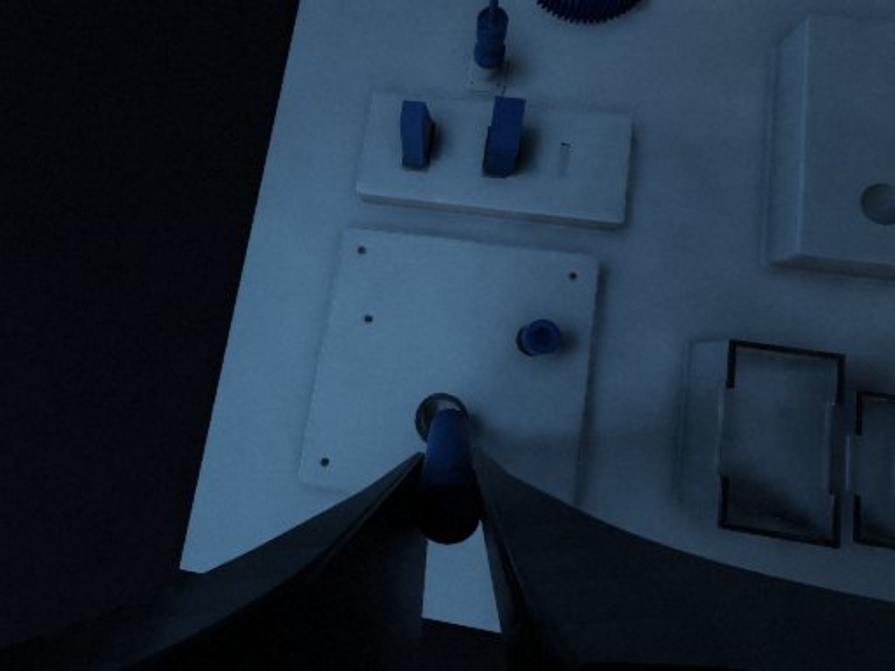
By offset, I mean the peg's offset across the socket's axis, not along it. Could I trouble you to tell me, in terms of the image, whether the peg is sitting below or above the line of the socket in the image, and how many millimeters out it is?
Below, 2 mm
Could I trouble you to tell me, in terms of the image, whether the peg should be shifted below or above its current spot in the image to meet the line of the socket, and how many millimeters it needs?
Above, 2 mm
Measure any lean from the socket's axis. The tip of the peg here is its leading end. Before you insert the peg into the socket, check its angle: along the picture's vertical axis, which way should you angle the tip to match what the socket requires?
Down
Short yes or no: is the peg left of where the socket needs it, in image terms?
No
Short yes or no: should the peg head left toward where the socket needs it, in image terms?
Yes
